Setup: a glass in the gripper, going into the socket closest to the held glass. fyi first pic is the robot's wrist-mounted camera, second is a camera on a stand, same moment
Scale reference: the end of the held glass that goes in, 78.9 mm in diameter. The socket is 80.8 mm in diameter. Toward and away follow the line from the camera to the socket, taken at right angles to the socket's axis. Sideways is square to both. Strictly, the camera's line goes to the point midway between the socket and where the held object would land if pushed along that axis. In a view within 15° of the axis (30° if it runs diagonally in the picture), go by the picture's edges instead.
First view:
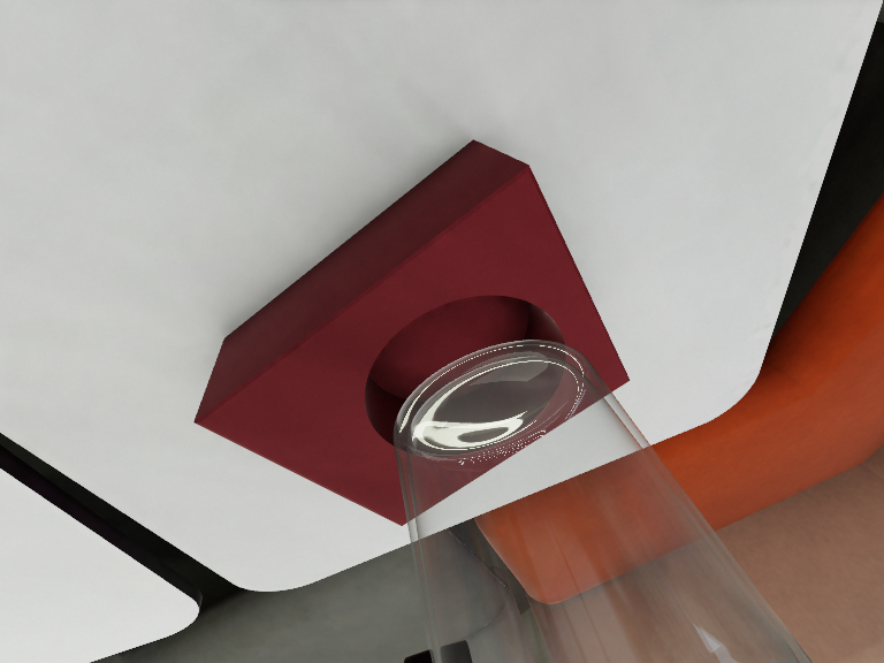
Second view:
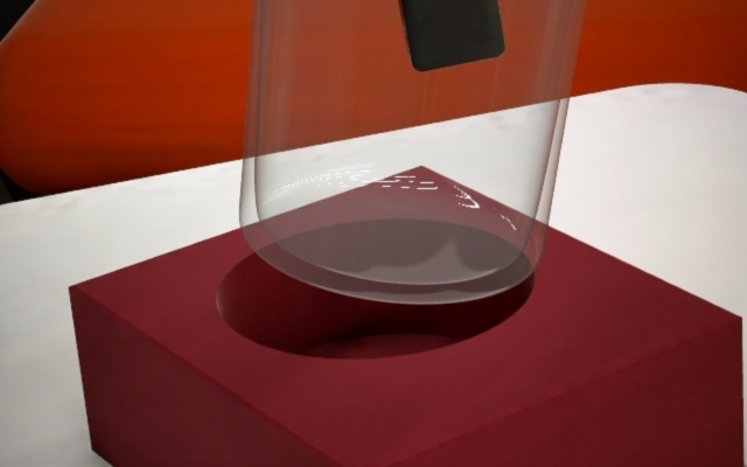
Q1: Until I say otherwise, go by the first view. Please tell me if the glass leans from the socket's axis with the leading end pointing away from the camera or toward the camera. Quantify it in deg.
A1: 9.9 degrees toward
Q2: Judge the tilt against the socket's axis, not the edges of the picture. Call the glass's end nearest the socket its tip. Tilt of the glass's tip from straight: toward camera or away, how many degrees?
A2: Toward, 9.9°
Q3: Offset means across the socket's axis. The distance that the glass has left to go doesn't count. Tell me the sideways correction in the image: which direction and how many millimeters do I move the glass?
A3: Left, 4.3 mm
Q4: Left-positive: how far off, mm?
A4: -4.3 mm
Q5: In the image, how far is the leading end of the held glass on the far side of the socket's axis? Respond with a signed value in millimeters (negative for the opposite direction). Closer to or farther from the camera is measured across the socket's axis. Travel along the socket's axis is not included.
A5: 6.4
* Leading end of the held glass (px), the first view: (492, 406)
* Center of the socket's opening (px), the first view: (470, 387)
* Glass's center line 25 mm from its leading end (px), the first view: (517, 467)
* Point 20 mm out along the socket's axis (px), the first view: (488, 425)
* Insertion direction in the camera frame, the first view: [-0.25, -0.55, 0.80]
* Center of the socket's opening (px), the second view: (375, 284)
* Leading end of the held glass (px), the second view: (389, 244)
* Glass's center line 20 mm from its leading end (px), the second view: (398, 172)
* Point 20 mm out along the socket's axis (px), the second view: (369, 212)
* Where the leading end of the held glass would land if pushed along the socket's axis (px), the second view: (392, 272)
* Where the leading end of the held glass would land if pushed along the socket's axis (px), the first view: (485, 392)
